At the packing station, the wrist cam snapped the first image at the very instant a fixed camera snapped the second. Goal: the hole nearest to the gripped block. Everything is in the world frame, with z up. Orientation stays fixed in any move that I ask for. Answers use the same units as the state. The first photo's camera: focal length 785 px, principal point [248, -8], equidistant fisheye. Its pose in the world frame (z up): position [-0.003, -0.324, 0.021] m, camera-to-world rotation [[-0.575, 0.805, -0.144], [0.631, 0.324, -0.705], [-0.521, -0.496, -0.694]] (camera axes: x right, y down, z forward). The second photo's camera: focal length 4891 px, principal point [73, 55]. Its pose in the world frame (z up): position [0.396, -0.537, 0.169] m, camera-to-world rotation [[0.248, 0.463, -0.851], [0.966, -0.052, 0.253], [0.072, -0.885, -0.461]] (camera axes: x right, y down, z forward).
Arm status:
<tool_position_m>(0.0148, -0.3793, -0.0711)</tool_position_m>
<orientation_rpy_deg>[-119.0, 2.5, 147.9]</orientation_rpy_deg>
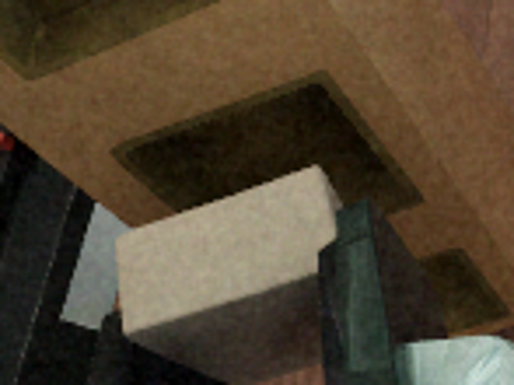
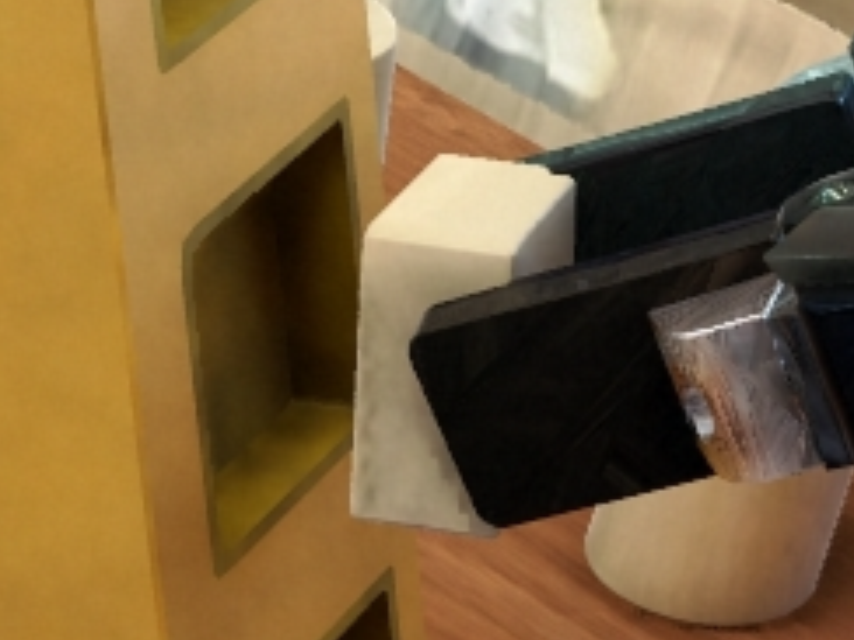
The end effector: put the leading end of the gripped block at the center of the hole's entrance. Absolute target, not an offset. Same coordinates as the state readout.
(0.0053, -0.3873, -0.0763)
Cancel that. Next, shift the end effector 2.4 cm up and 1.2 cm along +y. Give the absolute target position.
(0.0148, -0.3673, -0.0471)
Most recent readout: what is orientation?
[-119.0, 2.5, 147.9]
